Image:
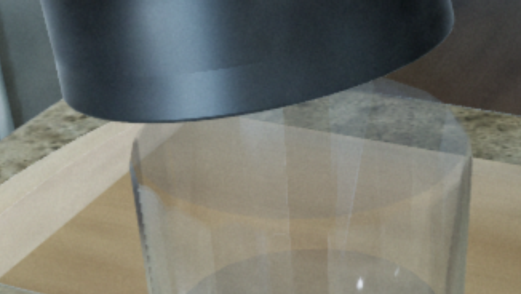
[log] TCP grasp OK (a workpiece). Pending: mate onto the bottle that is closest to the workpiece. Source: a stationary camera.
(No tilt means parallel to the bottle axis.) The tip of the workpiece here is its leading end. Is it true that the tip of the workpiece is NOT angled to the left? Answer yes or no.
yes
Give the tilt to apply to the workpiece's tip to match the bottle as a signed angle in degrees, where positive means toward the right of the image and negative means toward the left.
-8.5°
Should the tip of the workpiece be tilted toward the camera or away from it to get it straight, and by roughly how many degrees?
Away from the camera, 6.5°
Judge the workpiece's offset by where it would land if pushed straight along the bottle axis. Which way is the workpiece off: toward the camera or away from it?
Toward the camera, 1 mm.
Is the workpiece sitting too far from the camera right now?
No
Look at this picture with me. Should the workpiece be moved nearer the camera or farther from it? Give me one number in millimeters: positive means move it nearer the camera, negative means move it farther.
-1 mm
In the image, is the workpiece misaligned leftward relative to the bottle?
Yes
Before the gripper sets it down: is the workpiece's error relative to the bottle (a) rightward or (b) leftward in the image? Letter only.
b
